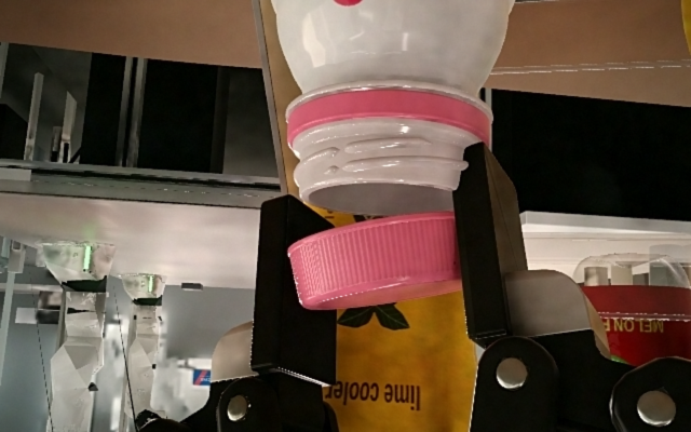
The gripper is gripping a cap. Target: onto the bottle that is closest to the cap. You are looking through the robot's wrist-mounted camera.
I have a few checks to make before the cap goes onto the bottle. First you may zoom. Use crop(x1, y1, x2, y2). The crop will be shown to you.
crop(220, 50, 550, 380)
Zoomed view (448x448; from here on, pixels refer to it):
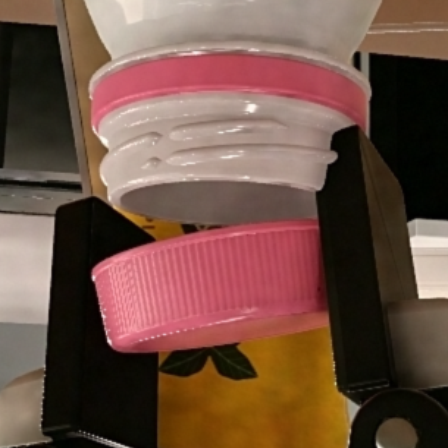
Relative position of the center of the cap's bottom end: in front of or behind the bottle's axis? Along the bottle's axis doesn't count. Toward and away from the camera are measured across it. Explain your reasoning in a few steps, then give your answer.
Leading end at (227, 254), bottle at (225, 205)
Gap along the axis ≈ 6.5 mm
Pushed straight on, it lands at (228, 212)
Its miss has a component of 6.4 px away from the viewer
Scale that way ≈ 1.36 px/mm
Offset = 6.4 / 1.36 = 4.7 mm
So: behind
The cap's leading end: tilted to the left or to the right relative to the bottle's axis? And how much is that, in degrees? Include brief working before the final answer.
Leading end at (227, 254)
10 mm back along its center line: (238, 319)
If it were straight, that would be at (225, 320)
The difference has a component of 12.4 px to the right
At about 6.77 px/mm, that's 12.4 / 6.77 = 1.8 mm
Its rear end leans asin(1.8 / 10) = 10° that way, so its leading end points to the left
So: left, 10°
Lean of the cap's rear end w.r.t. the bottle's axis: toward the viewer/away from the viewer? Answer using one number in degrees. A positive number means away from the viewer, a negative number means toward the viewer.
-1
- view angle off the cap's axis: 80°
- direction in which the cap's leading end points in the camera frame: [-0.14, -0.97, 0.22]
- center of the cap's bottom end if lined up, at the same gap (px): (223, 249)
